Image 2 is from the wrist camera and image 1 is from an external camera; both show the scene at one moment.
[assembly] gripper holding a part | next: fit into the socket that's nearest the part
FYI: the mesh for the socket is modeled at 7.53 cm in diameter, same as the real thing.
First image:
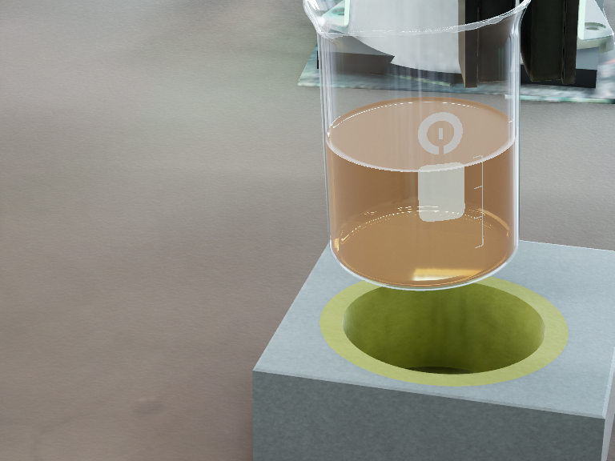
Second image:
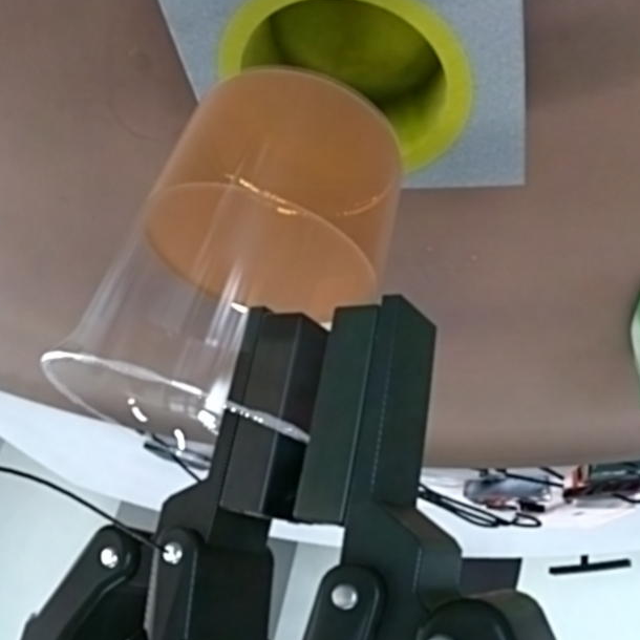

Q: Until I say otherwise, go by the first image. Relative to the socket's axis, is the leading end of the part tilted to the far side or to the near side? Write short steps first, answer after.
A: If it were straight, the part would be seen about 65° from end-on
It's seen about 63° from end-on
Its rear end leans 65 - 63 = 2° to the near side, so its leading end points to the far side
Answer: far side
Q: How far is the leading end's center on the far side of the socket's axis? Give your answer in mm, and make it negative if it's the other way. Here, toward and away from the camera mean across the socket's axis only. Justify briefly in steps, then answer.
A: The first image: leading end at (424, 250), socket at (443, 324)
The second image: leading end at (299, 143), socket at (341, 89)
Let g be the gap along the axis, d the offset away from the first image's camera, and s the offset to the right in the first image
s ≈ -8.4 mm
In the first image it looks 26.6 mm out along the axis: 0.89 g + 0.46 d = 26.6
In the second image it looks 20.4 mm out along the axis: 0.63 g - 0.65 d - 0.42 s = 20.4
Solving: g = 28.9 mm, d = 2.0 mm
Answer: 2.0
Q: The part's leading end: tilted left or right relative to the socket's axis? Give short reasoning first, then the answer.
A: Leading end at (424, 250)
50 mm back along its center line: (420, 124)
If it were straight, that would be at (429, 122)
The difference has a component of 8.6 px left
At about 2.84 px/mm, that's 8.6 / 2.84 = 3.0 mm
Its rear end leans asin(3.0 / 50) = 3° that way, so its leading end points right
Answer: right
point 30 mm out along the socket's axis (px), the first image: (447, 251)
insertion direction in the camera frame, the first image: [-0.01, 0.91, 0.42]
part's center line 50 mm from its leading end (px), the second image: (251, 272)
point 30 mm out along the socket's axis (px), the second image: (325, 147)
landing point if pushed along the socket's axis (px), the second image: (318, 88)
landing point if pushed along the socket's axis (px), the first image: (421, 320)
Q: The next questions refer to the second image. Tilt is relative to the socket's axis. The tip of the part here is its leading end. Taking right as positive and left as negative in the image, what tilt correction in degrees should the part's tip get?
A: -2°
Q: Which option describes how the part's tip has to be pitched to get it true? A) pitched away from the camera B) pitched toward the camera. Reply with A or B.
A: A
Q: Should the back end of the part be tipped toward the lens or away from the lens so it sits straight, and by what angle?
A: Toward the lens, 4°
